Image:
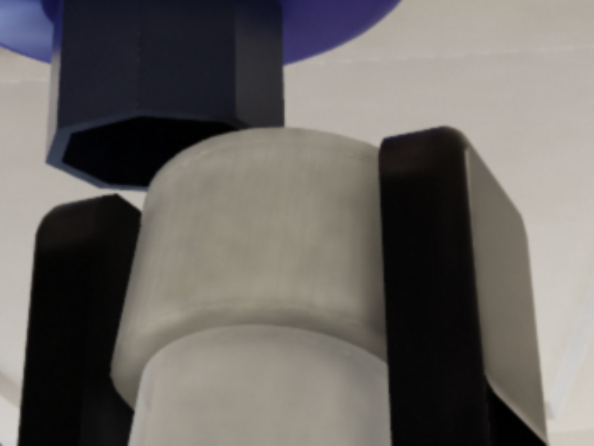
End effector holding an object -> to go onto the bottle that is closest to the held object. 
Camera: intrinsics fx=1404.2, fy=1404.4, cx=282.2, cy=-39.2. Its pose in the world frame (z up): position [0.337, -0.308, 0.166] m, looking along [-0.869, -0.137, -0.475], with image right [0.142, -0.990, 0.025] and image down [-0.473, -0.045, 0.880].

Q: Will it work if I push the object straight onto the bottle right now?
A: No. Tilt the object's rear end 8° right and 19° away from the camera, pivoting on its leading end. Shift the object 0.0120 m left. Then guide it straight on.
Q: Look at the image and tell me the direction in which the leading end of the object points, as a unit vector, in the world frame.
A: [-0.30, -0.17, -0.94]
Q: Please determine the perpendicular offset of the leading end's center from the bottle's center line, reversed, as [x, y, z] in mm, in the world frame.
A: [-1.4, 11.9, 0.0]
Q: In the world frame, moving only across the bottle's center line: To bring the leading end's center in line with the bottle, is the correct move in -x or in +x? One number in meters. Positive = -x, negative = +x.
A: 0.0014
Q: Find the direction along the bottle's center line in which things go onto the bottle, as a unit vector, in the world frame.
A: [0.00, 0.00, -1.00]
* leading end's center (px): (297, 228)
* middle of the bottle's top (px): (164, 155)
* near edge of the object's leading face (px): (310, 127)
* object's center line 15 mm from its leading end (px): (280, 378)
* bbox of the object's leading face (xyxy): [144, 125, 454, 317]
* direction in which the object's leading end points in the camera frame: [0.10, -0.67, 0.73]
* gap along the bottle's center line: 0.0071 m
